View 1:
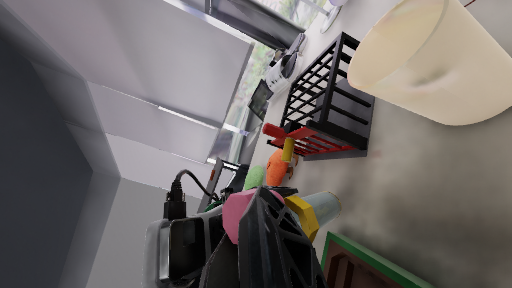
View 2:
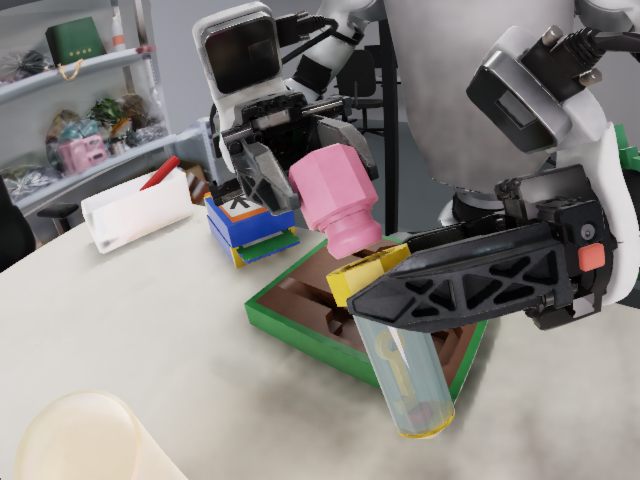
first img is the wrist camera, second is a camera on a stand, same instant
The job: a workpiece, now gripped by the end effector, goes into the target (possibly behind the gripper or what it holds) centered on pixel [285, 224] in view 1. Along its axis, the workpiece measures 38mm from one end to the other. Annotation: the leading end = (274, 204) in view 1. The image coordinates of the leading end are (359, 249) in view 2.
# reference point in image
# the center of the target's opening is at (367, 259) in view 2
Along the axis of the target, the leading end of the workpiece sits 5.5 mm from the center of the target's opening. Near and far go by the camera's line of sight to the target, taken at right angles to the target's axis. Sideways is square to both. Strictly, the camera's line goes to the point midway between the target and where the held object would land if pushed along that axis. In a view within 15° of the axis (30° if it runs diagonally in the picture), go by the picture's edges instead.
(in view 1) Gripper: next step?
Tilt the workpiece's rear end 4 degrees up in the image and 3 degrees farther from the camera, pivoting on its leading end. Shift the workpiece 15.1 mm down in the image. Then push it straight in.
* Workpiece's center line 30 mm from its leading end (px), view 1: (247, 216)
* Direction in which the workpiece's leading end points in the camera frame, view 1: [0.62, 0.06, 0.78]
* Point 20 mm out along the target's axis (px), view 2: (350, 215)
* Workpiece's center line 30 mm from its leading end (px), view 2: (327, 179)
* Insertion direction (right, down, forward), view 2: [0.36, 0.93, -0.03]
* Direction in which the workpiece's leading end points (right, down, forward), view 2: [0.39, 0.91, -0.12]
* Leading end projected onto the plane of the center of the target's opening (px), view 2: (364, 263)
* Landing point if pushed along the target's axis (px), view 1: (278, 203)

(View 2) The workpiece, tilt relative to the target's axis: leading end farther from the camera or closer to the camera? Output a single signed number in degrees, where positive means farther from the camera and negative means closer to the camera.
-5
